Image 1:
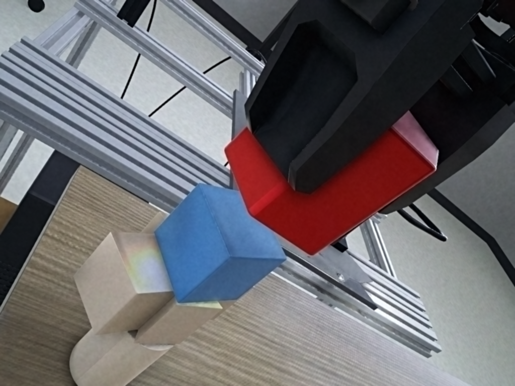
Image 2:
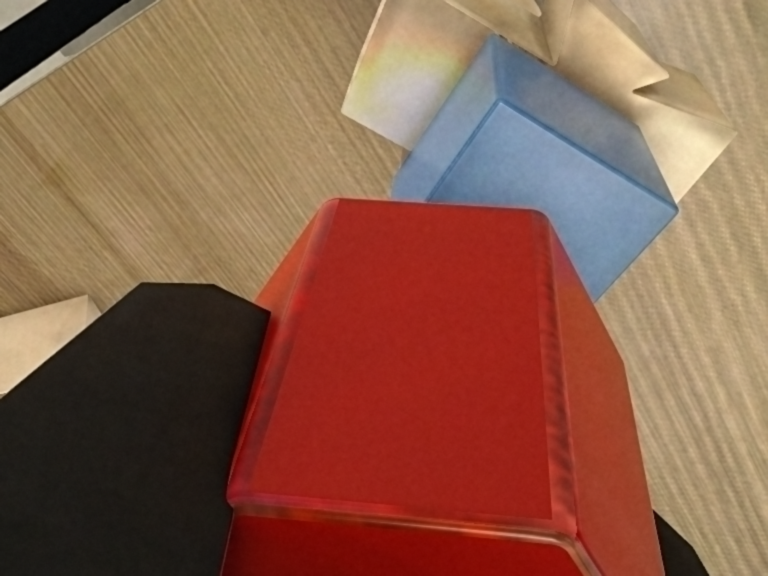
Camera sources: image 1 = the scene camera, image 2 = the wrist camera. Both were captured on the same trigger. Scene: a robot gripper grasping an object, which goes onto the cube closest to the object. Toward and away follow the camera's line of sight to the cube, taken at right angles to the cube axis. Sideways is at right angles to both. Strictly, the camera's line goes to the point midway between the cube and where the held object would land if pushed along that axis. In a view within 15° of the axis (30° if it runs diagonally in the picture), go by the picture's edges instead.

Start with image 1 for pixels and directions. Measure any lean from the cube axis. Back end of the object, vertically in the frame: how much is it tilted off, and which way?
2.5°, down
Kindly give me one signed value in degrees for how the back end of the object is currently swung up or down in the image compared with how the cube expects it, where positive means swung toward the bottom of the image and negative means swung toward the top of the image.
+2.5°
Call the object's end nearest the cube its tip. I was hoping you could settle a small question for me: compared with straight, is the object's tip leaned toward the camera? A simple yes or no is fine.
No
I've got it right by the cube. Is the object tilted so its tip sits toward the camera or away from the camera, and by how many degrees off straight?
Tip away from the camera, 1.8°
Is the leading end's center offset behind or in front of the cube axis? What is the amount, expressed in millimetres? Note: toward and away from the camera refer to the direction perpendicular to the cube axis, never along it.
13 mm in front
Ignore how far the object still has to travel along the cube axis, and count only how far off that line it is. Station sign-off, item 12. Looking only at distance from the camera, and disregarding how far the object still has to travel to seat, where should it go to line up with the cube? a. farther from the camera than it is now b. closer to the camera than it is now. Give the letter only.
a
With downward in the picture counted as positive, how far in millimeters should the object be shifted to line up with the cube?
-1 mm
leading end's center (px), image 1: (280, 191)
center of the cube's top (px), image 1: (244, 221)
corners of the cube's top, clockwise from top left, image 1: (198, 181), (255, 193), (288, 259), (230, 257)
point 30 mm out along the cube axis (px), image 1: (303, 166)
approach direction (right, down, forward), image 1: [-0.64, 0.62, 0.45]
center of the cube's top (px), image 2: (524, 241)
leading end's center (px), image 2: (426, 345)
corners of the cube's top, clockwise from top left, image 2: (498, 95), (684, 211), (544, 361), (375, 268)
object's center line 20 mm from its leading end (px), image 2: (412, 477)
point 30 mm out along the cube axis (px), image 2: (540, 378)
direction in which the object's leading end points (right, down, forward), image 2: [0.11, -0.58, 0.81]
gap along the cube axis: 24 mm
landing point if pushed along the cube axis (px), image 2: (433, 244)
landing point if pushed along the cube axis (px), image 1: (231, 236)
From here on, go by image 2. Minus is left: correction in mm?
13 mm
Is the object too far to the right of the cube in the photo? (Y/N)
N
